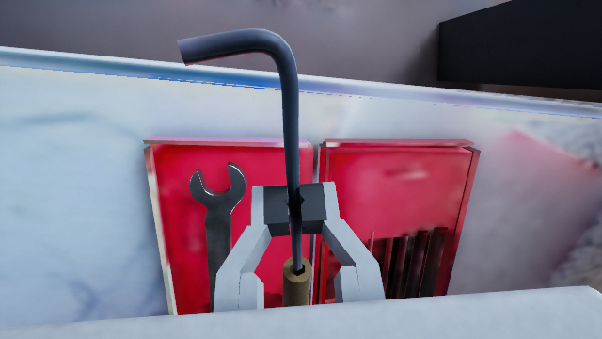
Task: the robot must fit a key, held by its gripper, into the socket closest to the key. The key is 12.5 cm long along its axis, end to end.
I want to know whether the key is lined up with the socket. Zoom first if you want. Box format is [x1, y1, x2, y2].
[250, 200, 350, 300]
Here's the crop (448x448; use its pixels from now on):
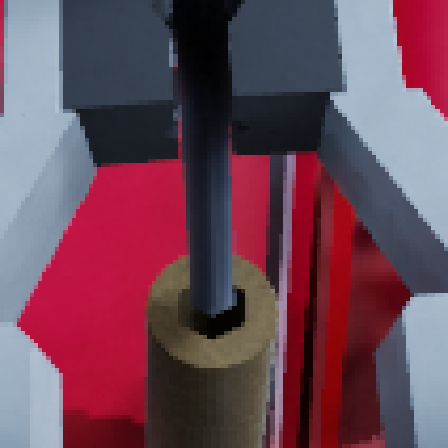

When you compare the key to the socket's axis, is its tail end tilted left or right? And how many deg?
Left, 3 deg

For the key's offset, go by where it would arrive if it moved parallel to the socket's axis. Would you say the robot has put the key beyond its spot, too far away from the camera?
No

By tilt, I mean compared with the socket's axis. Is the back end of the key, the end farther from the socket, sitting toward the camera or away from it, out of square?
Toward the camera

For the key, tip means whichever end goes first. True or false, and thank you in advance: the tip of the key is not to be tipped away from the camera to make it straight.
True
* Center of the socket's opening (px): (212, 307)
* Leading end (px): (212, 294)
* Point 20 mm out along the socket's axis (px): (217, 217)
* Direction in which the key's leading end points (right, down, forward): [0.02, 0.75, 0.66]
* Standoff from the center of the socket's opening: 6.1 mm
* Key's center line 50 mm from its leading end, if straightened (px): (228, 22)
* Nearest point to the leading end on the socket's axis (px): (214, 281)
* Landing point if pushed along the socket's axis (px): (211, 320)
